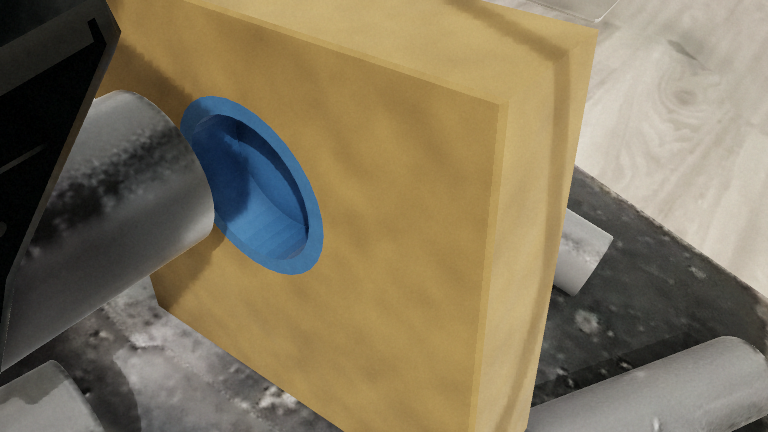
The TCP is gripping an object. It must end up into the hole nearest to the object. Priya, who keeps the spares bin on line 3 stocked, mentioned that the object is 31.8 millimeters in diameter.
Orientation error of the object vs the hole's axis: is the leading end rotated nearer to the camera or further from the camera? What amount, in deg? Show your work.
If it were straight, the object would be seen about 65° from end-on
It's seen about 65° from end-on
Its rear end leans 65 - 65 = 0°
=> 0°

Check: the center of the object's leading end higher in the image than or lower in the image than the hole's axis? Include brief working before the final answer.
Leading end at x=158, y=167, hole at x=247, y=190
Gap along the axis ≈ 14.0 mm
Pushed straight in, it lands at x=214, y=136
Its miss has a component of 63.4 px toward the top of the picture
Scale that way ≈ 4.98 px/mm
Offset = 63.4 / 4.98 = 12.7 mm
=> higher

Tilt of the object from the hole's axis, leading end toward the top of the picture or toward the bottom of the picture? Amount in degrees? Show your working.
Leading end at x=158, y=167
20 mm back along its center line: x=63, y=220
If it were straight, that would be at x=64, y=220
The difference has a component of 1.1 px toward the top of the picture
At about 5.96 px/mm, that's 1.1 / 5.96 = 0.2 mm
Its rear end leans asin(0.2 / 20) = 1° that way, so its leading end points toward the bottom of the picture
=> down, 1°

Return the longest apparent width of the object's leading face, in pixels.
173 px

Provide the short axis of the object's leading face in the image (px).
72 px

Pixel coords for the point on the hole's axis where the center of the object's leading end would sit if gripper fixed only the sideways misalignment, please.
x=194, y=224
